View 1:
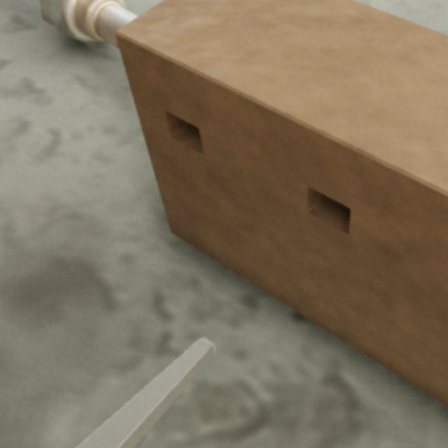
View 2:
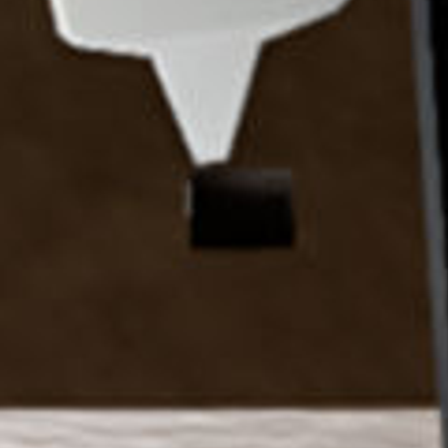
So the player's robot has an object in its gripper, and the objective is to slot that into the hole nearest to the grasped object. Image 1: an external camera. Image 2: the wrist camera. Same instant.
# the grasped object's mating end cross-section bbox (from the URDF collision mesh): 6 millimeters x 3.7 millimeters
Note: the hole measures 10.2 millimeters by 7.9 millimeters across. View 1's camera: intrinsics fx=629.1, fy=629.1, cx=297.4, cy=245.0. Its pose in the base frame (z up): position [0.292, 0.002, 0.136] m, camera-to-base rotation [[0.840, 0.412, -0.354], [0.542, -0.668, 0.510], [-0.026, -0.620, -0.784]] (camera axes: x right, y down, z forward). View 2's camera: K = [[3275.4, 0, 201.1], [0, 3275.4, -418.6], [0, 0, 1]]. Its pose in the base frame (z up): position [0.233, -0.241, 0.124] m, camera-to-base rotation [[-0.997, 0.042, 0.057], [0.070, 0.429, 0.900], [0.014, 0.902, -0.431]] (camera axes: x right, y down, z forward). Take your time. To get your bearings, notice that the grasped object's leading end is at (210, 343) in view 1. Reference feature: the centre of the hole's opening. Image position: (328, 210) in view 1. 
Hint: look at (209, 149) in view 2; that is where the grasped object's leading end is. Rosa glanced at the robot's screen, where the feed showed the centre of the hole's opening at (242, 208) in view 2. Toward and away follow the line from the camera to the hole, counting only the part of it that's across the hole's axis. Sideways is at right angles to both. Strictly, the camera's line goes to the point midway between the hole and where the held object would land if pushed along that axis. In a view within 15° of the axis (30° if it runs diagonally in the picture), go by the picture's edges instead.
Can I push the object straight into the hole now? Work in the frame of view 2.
No. Tilt the object's tail end 5° toward the top of the picture, pivoting on its leading end. Turn it 7° clockwise, as seen from its tail end. Move the object 3.3 mm to the right and 4.8 mm toward the top of the picture. Then push it straight in.

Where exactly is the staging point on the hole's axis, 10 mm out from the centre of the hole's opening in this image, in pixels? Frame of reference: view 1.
(298, 242)

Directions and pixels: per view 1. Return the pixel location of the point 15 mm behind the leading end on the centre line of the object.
(143, 411)

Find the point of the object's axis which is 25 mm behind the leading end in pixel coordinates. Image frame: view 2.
(206, 90)

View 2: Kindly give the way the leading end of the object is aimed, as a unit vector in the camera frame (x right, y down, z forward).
[0.01, 0.35, 0.94]

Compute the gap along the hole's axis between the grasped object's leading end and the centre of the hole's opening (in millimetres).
38.0

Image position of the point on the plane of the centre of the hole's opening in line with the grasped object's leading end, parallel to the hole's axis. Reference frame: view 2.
(208, 257)

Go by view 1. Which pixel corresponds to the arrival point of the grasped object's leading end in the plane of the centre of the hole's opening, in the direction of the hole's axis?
(342, 201)

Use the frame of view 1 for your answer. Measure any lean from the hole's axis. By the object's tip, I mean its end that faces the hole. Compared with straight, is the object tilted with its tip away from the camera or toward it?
It's tilted with its tip away from the camera.

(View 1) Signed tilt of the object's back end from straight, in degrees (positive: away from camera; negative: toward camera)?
-5°
